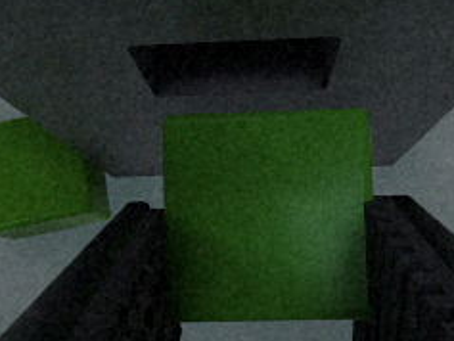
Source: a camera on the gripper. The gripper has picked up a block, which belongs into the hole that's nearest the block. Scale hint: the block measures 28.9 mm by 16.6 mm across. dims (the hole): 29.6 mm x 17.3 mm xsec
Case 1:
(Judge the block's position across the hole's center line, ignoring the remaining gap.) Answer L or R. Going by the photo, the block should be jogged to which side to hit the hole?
L

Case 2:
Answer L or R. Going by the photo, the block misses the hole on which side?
R

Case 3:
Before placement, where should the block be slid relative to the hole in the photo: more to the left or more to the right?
It should be slid more to the left.

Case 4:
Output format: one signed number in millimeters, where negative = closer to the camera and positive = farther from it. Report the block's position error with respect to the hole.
2

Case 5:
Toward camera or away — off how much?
2 mm away from the camera.

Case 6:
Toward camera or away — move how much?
2 mm toward the camera.

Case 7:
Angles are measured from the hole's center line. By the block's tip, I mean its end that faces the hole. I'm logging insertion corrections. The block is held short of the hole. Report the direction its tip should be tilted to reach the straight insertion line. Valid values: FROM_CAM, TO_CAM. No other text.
FROM_CAM
